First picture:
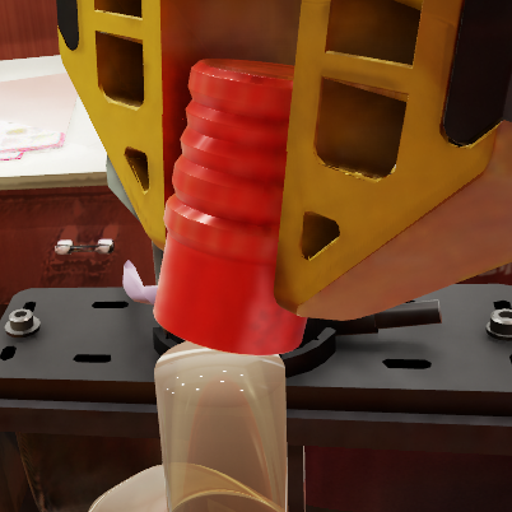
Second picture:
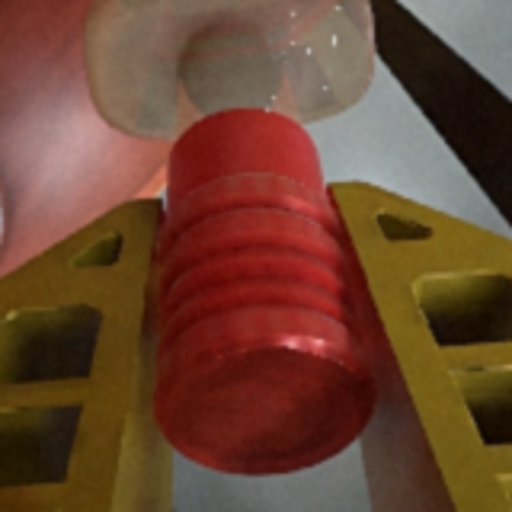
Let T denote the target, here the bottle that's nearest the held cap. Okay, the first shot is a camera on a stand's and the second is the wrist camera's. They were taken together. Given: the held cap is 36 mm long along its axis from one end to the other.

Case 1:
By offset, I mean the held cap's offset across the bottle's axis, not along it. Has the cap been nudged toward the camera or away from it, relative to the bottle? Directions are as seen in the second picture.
Away from it

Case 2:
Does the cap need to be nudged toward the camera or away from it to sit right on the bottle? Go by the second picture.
Toward it

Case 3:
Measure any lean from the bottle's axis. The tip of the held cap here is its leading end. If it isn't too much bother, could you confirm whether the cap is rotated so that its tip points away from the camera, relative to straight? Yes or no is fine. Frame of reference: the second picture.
No

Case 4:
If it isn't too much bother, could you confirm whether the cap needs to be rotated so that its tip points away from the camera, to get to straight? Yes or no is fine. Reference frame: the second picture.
Yes

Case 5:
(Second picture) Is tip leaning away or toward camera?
toward
